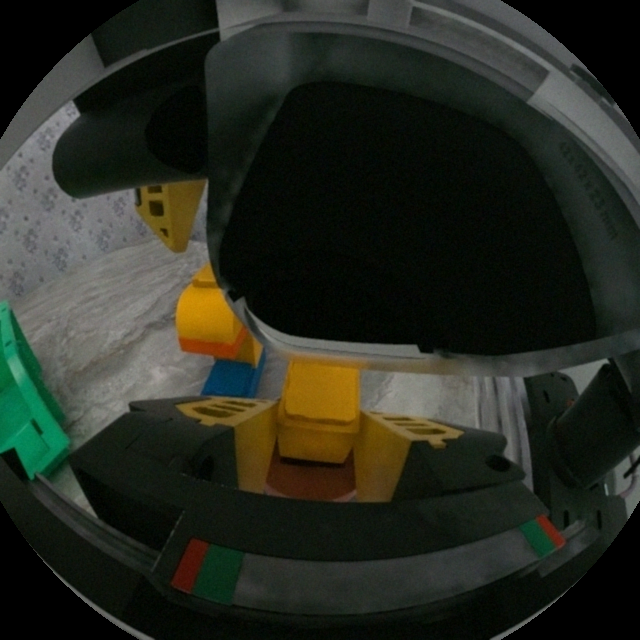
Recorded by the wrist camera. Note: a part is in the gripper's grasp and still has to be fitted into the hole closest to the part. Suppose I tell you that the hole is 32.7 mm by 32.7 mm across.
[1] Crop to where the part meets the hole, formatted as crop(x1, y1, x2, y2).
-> crop(230, 350, 400, 520)
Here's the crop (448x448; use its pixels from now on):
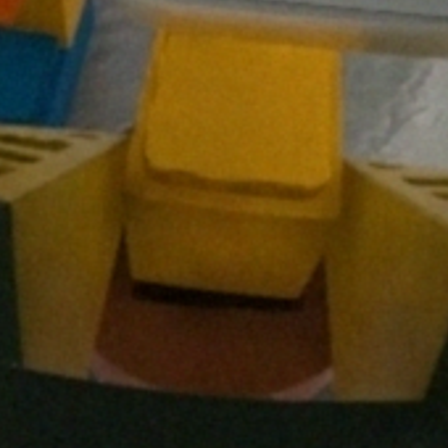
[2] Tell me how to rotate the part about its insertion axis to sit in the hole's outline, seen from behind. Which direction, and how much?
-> Counterclockwise, 3 degrees
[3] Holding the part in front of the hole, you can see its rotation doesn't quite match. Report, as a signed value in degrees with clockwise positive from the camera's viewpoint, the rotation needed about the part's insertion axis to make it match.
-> -3 degrees
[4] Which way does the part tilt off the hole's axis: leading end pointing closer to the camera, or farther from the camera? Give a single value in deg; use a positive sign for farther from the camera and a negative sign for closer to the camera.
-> 7
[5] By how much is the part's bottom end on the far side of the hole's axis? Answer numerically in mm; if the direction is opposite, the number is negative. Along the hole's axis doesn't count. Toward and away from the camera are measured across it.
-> 2.0
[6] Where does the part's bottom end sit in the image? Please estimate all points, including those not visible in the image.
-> (223, 218)
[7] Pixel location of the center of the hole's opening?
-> (220, 236)
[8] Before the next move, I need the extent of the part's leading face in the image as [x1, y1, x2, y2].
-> [131, 141, 305, 298]
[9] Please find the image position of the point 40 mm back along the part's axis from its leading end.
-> (241, 112)
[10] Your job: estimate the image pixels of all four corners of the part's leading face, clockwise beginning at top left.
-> (158, 141), (305, 160), (298, 298), (131, 278)
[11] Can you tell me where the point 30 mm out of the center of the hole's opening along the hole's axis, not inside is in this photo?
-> (232, 151)
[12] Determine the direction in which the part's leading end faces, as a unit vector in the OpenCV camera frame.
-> [-0.08, 0.76, 0.65]
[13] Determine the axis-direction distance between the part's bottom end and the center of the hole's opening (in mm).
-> 4.2 mm
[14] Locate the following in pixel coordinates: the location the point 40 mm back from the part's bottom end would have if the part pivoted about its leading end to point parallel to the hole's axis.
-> (241, 88)
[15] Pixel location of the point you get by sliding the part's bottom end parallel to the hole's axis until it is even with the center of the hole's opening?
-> (222, 228)
